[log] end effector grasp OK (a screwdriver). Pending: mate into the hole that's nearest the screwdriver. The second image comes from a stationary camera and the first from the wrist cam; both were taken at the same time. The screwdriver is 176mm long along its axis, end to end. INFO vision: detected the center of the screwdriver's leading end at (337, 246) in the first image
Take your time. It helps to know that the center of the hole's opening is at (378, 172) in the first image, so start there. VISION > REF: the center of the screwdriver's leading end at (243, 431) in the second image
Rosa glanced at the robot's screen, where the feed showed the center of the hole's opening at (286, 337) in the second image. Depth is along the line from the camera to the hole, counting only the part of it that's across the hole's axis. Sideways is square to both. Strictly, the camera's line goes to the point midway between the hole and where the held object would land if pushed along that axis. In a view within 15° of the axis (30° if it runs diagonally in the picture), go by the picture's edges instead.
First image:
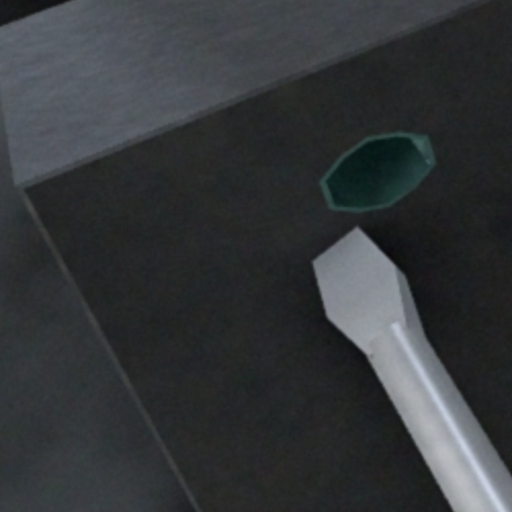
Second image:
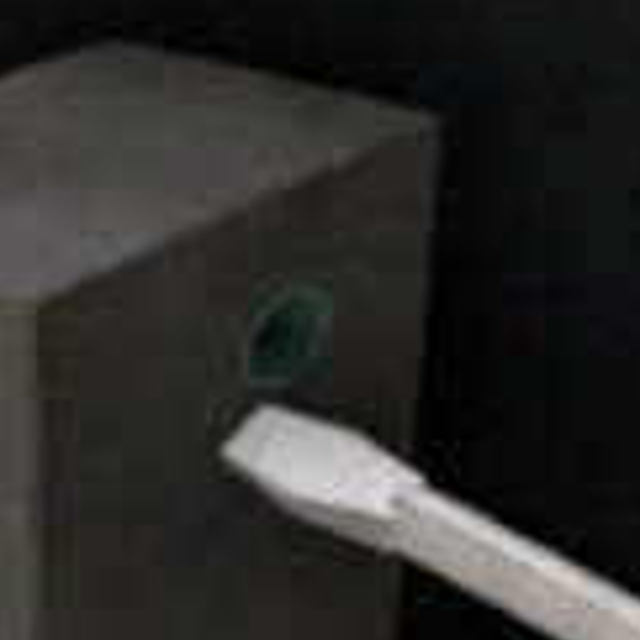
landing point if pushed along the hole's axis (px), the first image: (335, 243)

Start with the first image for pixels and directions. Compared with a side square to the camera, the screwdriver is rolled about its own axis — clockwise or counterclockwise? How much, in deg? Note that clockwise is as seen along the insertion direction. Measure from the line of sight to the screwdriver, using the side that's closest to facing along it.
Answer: 11° counterclockwise

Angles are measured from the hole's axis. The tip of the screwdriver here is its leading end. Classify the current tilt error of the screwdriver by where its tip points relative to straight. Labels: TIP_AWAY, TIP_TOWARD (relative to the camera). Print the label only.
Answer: TIP_TOWARD

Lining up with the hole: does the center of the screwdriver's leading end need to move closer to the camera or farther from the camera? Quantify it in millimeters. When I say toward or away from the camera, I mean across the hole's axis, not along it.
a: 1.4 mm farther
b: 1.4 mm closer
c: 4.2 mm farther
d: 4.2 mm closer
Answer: d
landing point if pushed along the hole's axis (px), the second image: (236, 429)
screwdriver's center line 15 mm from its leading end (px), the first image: (404, 359)

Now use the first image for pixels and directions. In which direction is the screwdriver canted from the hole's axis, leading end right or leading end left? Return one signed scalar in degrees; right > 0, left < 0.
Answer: -1

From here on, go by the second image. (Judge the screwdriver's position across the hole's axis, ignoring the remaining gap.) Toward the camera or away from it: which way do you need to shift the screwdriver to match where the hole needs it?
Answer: Away

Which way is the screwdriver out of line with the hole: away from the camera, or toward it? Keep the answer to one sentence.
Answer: It is out of line toward the camera.
